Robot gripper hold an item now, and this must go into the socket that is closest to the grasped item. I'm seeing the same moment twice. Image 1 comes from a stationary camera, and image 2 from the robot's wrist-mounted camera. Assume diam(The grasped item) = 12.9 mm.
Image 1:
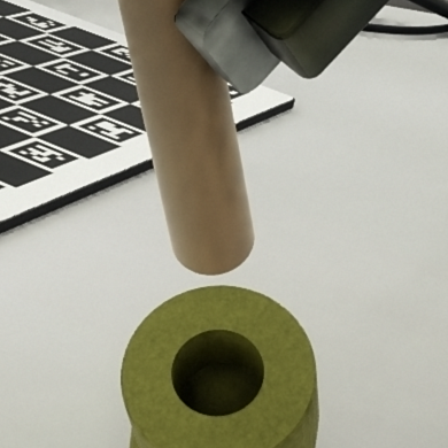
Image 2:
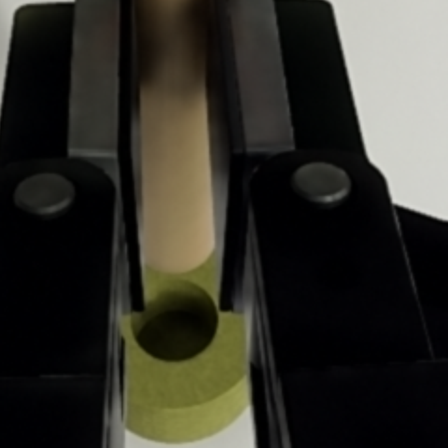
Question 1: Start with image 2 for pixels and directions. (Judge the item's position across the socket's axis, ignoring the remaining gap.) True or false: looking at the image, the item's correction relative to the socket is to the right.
False

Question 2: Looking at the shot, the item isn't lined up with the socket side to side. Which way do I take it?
Left

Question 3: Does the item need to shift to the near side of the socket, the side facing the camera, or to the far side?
far
